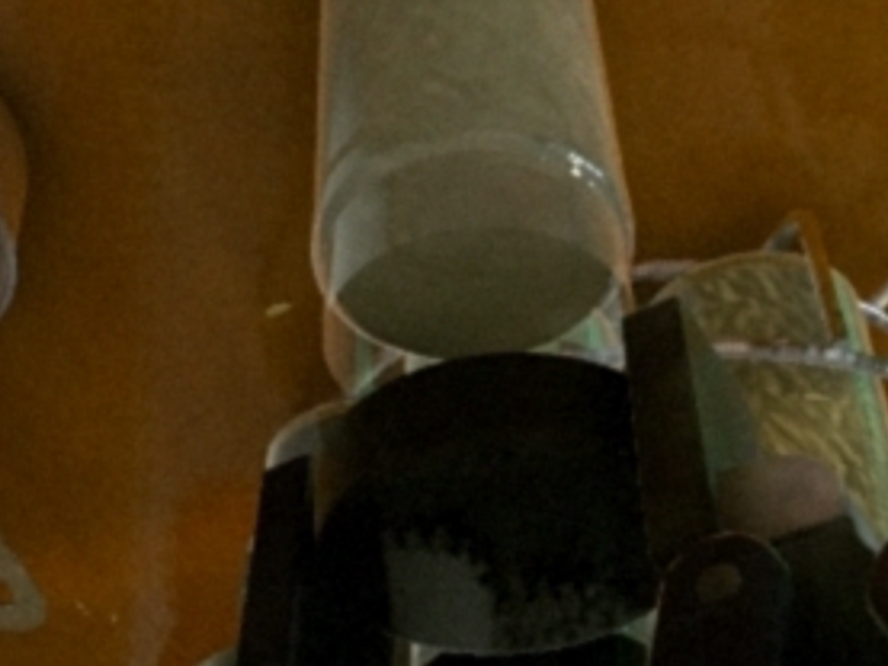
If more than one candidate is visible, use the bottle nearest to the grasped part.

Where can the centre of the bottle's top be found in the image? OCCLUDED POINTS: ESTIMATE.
[473, 268]
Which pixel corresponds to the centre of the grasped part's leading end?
[501, 473]
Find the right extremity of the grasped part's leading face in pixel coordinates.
[690, 459]
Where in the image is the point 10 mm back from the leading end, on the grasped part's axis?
[507, 542]
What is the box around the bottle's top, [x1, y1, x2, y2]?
[334, 163, 614, 360]
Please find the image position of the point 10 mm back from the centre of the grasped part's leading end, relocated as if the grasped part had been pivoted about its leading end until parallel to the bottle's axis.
[506, 542]
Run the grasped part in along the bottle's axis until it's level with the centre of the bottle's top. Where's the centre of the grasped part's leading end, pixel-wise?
[486, 282]
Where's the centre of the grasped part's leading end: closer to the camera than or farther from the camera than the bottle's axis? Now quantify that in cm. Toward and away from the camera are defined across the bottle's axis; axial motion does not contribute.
0.27 cm farther
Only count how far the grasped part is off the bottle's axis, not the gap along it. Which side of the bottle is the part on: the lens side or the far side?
the far side
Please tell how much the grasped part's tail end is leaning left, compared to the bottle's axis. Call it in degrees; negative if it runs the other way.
-1
